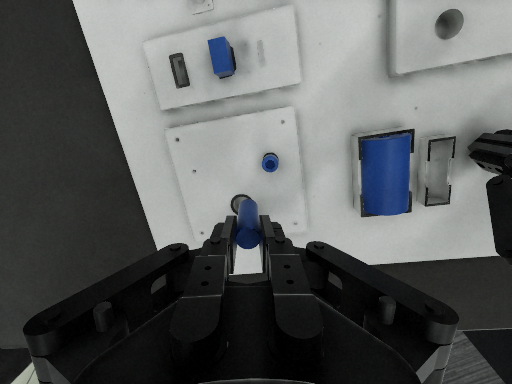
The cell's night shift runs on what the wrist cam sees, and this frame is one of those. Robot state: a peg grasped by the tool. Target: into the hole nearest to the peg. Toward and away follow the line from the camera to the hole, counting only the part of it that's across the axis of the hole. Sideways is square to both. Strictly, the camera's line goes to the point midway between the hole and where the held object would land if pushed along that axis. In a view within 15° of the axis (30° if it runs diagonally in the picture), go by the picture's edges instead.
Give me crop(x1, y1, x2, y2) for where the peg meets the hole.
crop(190, 160, 290, 260)
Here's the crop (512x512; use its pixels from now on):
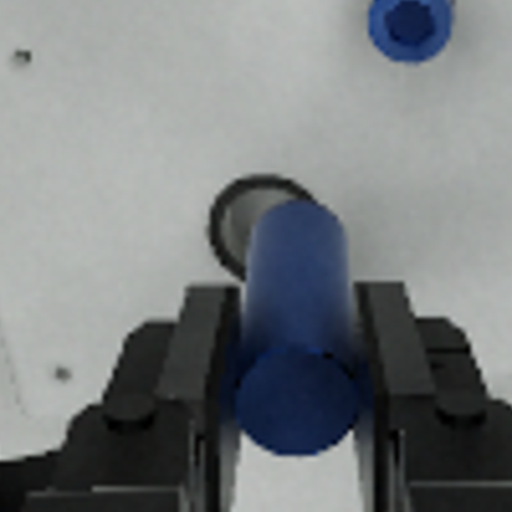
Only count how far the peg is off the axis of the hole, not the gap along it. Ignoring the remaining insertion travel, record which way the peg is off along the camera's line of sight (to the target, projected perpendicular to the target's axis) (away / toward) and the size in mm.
Toward, 7 mm
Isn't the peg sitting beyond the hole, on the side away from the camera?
No
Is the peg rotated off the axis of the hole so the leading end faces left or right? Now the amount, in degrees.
7.2° left
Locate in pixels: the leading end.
[298, 244]
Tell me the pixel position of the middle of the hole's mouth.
[268, 233]
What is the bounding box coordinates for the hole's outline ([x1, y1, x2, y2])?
[221, 188, 315, 277]
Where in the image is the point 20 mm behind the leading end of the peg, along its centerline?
[297, 297]
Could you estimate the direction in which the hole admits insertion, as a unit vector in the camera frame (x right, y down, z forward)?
[0.11, -0.32, 0.94]
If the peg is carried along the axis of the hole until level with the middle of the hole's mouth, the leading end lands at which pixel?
[310, 210]
